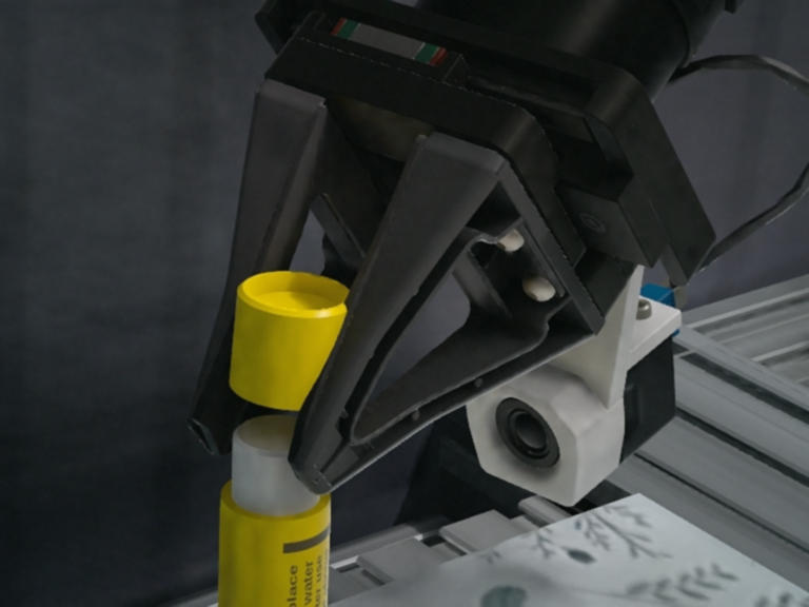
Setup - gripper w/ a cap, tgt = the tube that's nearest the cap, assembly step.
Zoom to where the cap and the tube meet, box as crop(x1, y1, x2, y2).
crop(160, 260, 430, 530)
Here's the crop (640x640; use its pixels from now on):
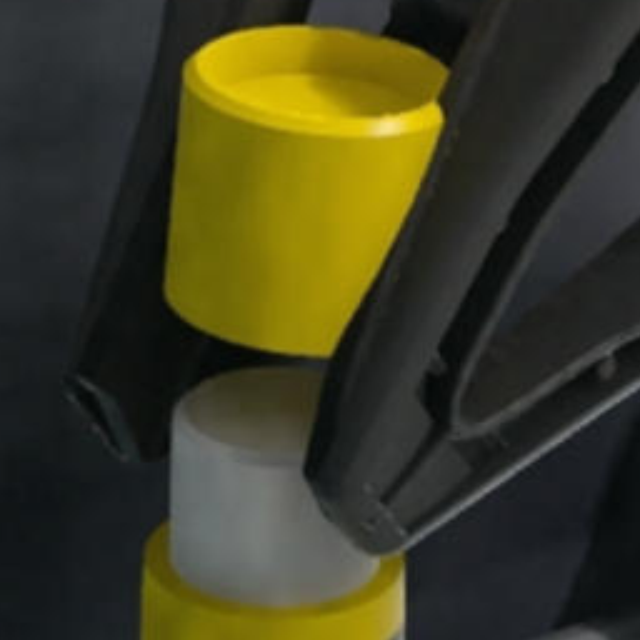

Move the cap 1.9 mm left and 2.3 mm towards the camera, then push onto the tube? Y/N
No. Swing the cap's rear end 3 degrees left and 3 degrees towards the camera, pivoting on its bottom. Then make that move, and guide it straight on.
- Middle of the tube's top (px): (278, 409)
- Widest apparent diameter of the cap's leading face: 279 px
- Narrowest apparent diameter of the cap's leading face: 108 px
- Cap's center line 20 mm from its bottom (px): (322, 98)
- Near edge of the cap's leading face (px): (302, 355)
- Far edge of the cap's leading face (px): (304, 246)
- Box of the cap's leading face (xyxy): [164, 244, 442, 356]
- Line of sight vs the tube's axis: 63 degrees
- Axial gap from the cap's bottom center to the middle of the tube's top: 10.2 mm
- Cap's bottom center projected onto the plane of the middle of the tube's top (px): (300, 398)
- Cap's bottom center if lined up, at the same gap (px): (281, 309)
